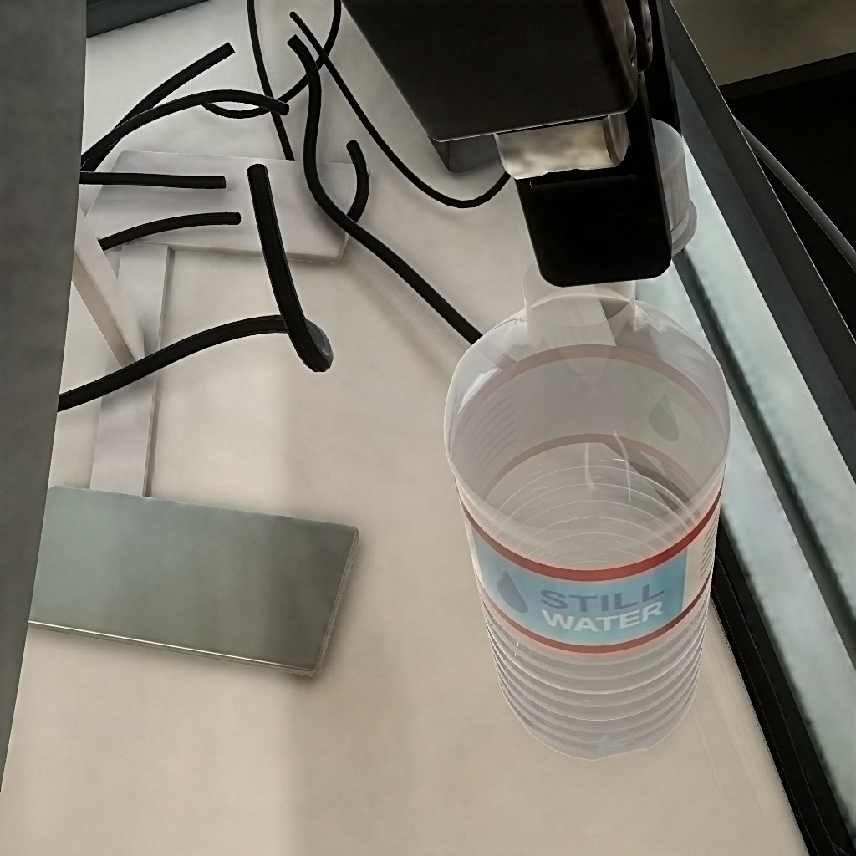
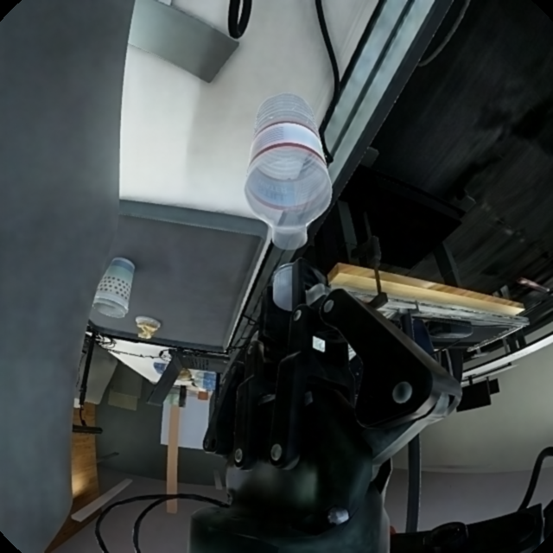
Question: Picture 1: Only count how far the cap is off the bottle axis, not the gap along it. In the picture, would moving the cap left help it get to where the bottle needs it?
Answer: Yes
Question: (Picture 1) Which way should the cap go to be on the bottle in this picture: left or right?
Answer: left
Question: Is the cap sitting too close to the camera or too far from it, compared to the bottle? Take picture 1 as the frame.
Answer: Too close
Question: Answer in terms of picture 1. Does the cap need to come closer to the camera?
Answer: No.
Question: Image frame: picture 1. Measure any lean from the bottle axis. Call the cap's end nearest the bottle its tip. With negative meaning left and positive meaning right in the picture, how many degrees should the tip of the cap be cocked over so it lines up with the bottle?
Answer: -7°
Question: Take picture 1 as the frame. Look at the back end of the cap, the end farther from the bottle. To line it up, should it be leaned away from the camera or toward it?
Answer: Toward it
